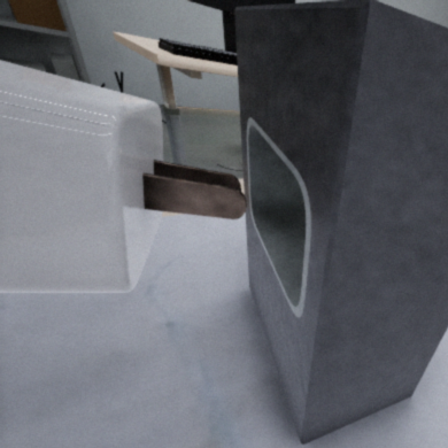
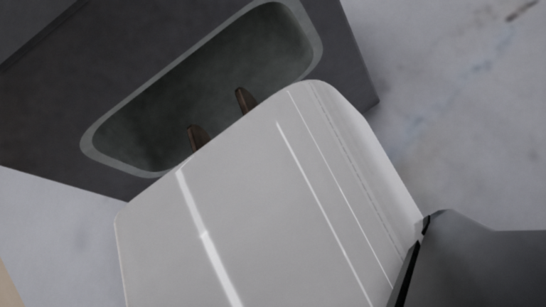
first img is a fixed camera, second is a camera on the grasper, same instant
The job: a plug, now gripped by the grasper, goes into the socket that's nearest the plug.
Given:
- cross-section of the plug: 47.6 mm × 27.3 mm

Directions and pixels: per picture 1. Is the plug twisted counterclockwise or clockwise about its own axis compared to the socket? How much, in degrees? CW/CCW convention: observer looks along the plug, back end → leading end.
8 deg counterclockwise
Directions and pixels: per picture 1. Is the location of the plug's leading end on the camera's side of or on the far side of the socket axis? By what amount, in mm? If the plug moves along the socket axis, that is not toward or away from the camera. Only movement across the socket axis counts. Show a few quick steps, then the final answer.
Picture 1: leading end at (243, 197), socket at (270, 208)
Picture 2: leading end at (219, 108), socket at (210, 98)
Let g be the gap along the axis, d the offset away from picture 1's camera, and s the offset downward in picture 1
s ≈ -2.7 mm
In picture 1 it looks 5.4 mm out along the axis: 0.98 g + 0.22 d = 5.4
In picture 2 it looks 0.6 mm across the axis (right is positive): -0.78 d + 0.62 s = 0.6
Solving: g = 6.2 mm, d = -2.9 mm
Answer: 2.9 mm to the camera's side
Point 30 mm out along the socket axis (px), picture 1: (111, 213)
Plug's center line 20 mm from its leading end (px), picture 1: (129, 179)
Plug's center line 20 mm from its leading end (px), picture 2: (247, 188)
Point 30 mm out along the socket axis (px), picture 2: (273, 211)
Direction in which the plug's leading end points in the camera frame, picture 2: [-0.32, -0.78, 0.54]
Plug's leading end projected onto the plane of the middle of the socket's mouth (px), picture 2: (207, 87)
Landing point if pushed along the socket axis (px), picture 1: (271, 196)
